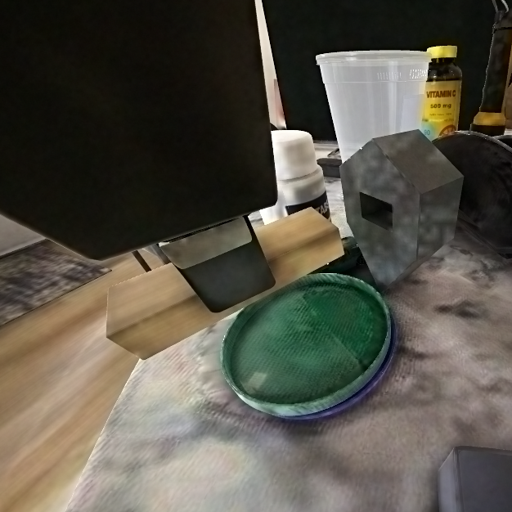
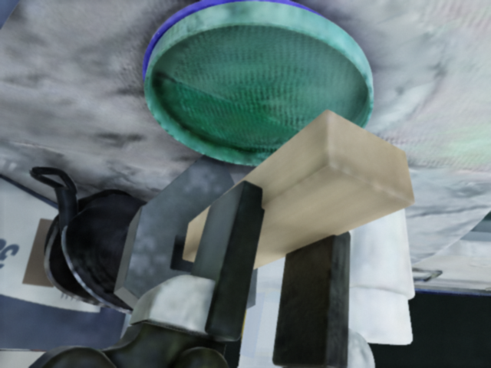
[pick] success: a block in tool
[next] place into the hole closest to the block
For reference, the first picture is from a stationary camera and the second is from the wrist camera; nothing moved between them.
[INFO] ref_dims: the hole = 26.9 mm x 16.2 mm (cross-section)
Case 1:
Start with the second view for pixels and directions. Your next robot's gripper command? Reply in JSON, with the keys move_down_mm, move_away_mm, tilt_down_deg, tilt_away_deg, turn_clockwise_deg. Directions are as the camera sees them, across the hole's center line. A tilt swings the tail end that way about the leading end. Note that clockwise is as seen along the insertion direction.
{"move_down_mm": -0.2, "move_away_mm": 6.3, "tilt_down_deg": 2, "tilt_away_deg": -6, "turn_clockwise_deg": -3}
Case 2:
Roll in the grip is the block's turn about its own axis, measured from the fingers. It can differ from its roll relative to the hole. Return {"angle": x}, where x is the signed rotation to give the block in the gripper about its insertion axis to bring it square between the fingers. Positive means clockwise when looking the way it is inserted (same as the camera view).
{"angle": 5.0}
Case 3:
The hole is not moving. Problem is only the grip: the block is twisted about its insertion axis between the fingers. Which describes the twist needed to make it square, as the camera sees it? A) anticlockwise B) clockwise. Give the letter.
B
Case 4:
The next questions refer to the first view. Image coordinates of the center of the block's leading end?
(327, 229)
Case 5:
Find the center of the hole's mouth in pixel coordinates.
(375, 211)
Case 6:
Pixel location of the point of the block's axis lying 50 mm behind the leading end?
(211, 283)
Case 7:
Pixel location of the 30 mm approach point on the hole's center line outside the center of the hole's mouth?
(329, 230)
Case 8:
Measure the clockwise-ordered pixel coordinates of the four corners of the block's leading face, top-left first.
(311, 205), (339, 227), (345, 254), (319, 231)
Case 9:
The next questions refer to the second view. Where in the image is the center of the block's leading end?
(215, 249)
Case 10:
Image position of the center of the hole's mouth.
(200, 256)
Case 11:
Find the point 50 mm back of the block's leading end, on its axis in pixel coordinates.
(296, 201)
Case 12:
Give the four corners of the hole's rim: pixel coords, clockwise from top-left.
(175, 234), (227, 245), (224, 278), (169, 268)
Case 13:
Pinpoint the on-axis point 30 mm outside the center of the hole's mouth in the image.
(224, 243)
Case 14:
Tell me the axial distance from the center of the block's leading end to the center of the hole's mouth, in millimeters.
33.5 mm
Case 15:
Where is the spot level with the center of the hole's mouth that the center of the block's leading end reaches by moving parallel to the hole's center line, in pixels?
(188, 262)
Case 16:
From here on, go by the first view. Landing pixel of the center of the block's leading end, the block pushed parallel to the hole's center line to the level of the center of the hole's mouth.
(381, 207)
